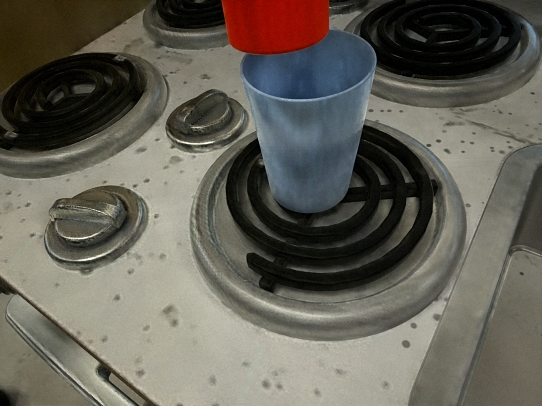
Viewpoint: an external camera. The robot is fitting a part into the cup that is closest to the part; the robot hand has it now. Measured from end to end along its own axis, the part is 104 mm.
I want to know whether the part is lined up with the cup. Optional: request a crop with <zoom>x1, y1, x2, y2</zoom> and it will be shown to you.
<zoom>170, 0, 460, 290</zoom>
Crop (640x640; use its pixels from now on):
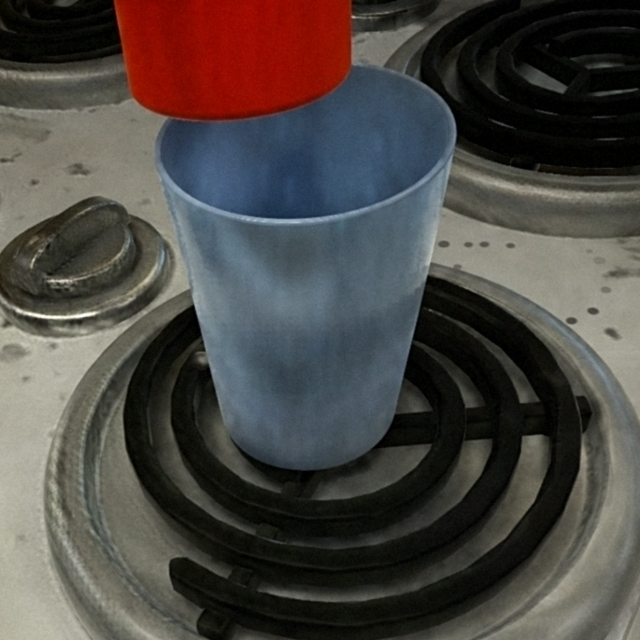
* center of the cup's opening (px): (303, 134)
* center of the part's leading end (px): (240, 82)
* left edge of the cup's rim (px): (161, 149)
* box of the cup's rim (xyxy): [162, 63, 449, 220]
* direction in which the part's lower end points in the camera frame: [0.11, 0.75, 0.66]
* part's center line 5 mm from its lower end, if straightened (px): (236, 49)
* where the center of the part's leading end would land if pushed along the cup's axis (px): (247, 146)
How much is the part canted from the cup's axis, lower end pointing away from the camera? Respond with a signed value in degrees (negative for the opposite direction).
-9
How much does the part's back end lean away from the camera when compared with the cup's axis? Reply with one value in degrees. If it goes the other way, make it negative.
9
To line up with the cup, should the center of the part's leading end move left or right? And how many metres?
0.0091 m right
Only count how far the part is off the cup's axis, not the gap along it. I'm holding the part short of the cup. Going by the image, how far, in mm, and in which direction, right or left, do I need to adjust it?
9.1 mm, right
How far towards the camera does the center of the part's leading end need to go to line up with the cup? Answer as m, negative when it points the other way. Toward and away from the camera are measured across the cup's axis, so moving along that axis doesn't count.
-0.0018
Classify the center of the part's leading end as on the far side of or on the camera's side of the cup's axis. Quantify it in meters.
0.0018 m to the camera's side
